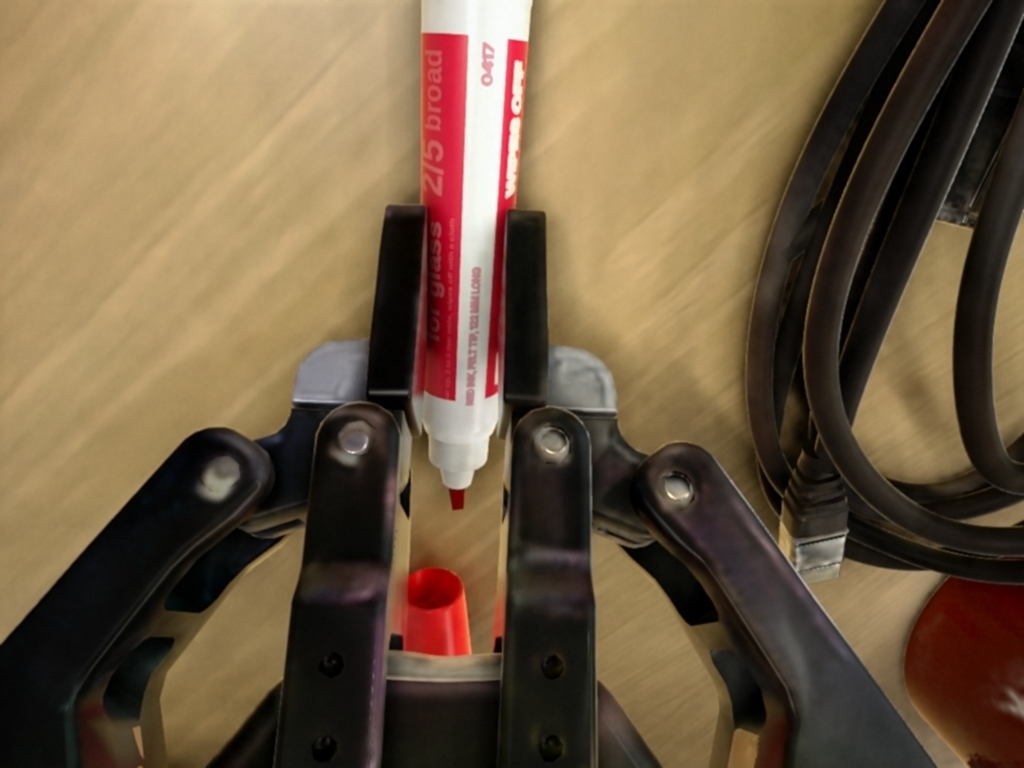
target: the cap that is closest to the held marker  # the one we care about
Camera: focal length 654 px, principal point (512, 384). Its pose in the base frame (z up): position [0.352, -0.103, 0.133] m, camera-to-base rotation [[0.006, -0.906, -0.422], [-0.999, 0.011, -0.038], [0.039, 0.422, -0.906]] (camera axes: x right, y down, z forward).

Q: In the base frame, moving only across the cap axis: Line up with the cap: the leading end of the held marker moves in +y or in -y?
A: +y
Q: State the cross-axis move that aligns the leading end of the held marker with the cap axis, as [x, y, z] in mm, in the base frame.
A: [0.0, 6.8, 0.3]
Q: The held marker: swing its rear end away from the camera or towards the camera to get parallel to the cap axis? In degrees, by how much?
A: Away, 1°
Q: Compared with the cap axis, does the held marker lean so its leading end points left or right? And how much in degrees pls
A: Left, 3°
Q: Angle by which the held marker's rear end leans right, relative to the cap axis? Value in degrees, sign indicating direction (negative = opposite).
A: 3
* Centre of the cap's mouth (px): (431, 588)
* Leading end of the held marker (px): (456, 506)
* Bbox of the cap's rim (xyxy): [403, 569, 460, 609]
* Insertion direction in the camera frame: [-0.01, 0.91, 0.42]
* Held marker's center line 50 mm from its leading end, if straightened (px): (449, 296)
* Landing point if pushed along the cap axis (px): (459, 587)
